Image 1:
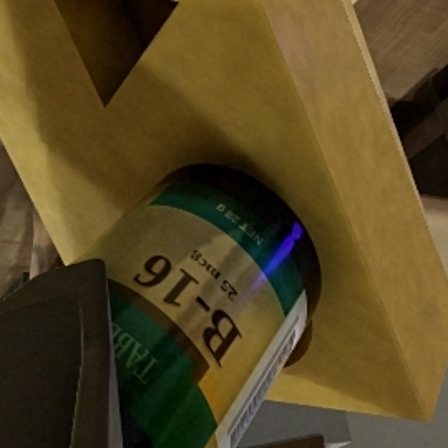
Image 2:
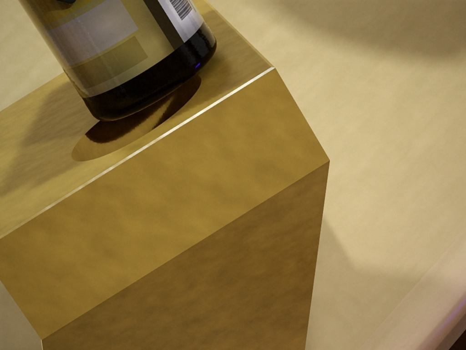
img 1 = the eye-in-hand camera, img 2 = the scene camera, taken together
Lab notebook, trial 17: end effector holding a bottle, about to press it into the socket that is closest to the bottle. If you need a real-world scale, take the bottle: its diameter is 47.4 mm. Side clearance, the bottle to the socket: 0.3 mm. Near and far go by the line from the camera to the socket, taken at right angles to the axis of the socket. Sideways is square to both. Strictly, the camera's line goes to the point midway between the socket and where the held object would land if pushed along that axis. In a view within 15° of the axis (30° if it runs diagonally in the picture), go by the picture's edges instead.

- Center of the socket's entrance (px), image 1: (226, 294)
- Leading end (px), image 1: (237, 243)
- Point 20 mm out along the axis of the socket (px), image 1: (184, 354)
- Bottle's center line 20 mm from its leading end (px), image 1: (191, 299)
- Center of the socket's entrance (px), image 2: (135, 117)
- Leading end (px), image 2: (159, 84)
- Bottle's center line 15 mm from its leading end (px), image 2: (134, 46)
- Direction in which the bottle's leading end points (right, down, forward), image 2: [0.51, 0.81, 0.28]
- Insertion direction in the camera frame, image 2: [0.50, 0.81, 0.31]
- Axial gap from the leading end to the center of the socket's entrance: 0.1 cm
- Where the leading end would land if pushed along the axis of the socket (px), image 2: (160, 87)
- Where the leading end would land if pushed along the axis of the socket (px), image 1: (239, 240)

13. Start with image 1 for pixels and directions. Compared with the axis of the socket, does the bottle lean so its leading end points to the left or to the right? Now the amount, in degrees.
2° right

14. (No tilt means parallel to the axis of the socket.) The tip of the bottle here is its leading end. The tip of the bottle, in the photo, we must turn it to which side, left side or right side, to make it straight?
left

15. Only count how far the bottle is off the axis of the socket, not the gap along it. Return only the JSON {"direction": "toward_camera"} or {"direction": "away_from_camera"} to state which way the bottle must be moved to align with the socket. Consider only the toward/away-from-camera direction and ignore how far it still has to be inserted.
{"direction": "away_from_camera"}

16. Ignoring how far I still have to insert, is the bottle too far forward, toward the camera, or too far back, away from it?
It's too far forward.

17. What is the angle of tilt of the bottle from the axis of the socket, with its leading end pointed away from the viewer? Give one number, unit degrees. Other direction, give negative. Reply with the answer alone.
1

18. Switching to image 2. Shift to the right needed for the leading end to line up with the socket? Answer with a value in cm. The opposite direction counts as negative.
-1.2

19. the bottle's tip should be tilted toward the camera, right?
no

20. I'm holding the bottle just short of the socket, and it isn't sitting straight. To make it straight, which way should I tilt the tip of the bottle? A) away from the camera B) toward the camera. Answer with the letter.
A

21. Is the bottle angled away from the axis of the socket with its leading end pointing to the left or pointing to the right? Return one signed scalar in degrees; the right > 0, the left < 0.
1

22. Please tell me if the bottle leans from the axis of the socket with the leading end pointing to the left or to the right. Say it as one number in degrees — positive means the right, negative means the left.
1
